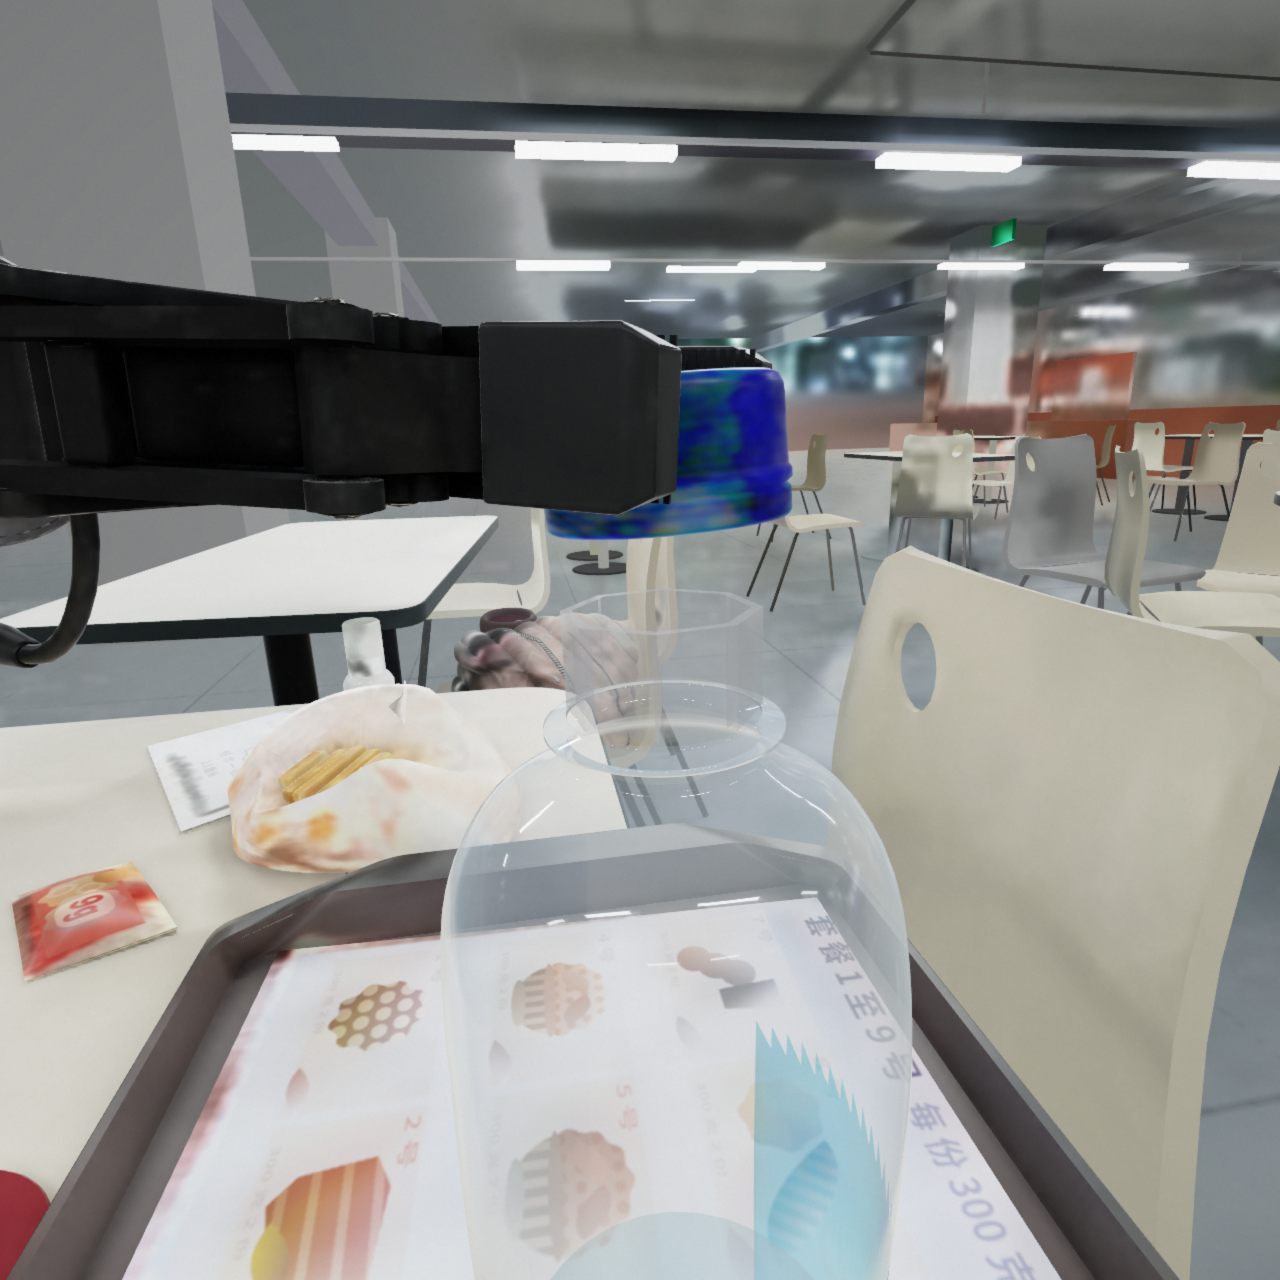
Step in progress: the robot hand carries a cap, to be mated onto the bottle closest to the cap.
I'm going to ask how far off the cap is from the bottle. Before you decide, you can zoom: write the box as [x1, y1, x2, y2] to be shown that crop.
[470, 410, 860, 800]
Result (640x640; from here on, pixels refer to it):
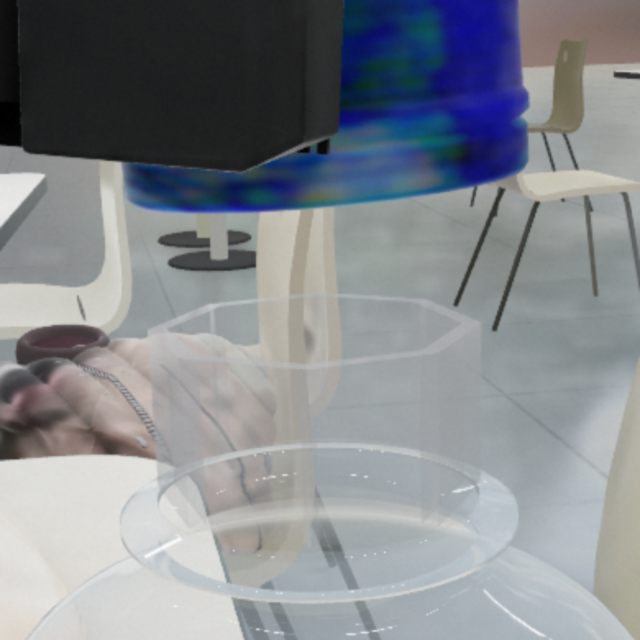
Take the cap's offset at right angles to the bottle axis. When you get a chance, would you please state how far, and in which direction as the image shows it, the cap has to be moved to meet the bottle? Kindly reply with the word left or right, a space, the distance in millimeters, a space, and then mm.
left 1.3 mm
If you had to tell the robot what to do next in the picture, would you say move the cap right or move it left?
I'd say move it left.
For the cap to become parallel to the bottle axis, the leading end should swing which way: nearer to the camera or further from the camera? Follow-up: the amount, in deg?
0°
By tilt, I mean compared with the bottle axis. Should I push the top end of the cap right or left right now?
Right
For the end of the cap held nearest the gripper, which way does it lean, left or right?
left
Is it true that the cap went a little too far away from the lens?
Yes
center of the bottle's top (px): (313, 326)
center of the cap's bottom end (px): (325, 182)
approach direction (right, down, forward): [0.04, 0.96, 0.27]
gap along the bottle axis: 11.0 mm
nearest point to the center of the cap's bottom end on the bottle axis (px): (309, 186)
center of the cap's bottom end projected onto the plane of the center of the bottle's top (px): (329, 318)
